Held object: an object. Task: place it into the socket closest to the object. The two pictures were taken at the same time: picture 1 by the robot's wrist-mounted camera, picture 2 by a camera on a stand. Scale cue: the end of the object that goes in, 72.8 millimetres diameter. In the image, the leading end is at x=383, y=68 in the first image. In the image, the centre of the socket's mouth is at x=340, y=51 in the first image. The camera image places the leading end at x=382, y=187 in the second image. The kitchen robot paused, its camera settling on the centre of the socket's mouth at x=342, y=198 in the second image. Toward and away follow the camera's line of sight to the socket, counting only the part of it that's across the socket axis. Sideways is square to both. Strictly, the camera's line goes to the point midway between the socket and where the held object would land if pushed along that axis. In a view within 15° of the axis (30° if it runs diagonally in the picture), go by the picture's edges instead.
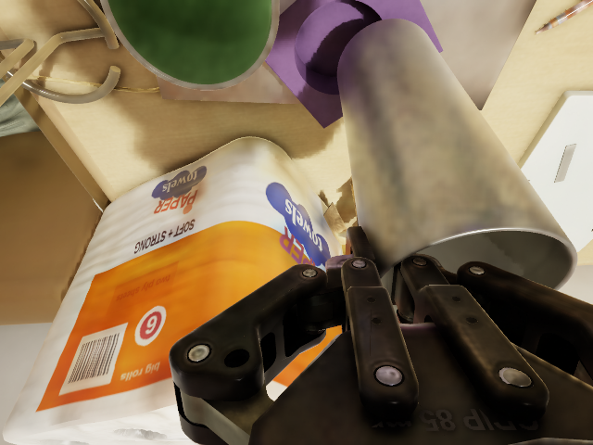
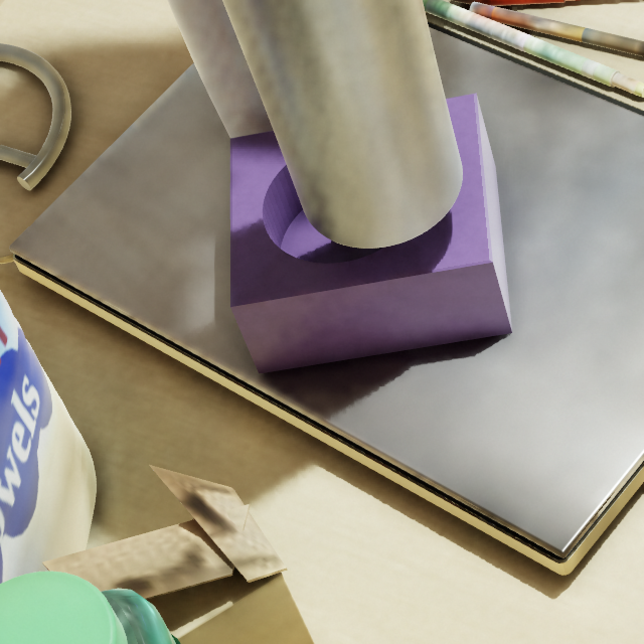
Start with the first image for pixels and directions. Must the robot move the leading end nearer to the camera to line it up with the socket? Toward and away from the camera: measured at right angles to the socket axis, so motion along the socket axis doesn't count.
yes

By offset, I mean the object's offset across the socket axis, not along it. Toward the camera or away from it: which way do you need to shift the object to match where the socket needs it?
Toward

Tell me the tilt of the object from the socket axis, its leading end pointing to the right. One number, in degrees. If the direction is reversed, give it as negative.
-0.3

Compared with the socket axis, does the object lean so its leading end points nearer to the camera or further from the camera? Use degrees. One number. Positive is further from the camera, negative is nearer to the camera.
0.3

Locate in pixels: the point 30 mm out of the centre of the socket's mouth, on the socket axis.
x=344, y=69

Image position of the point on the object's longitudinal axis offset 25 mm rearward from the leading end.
x=390, y=85

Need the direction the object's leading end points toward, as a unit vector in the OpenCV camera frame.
[-0.02, -0.76, 0.65]

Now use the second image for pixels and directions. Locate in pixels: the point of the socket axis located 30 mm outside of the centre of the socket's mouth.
x=327, y=154

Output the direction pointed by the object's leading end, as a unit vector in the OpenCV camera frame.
[0.22, 0.61, 0.76]

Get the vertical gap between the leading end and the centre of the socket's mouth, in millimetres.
25

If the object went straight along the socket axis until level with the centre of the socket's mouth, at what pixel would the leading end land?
x=394, y=224

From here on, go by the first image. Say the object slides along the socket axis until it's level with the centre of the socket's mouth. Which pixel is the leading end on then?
x=378, y=53
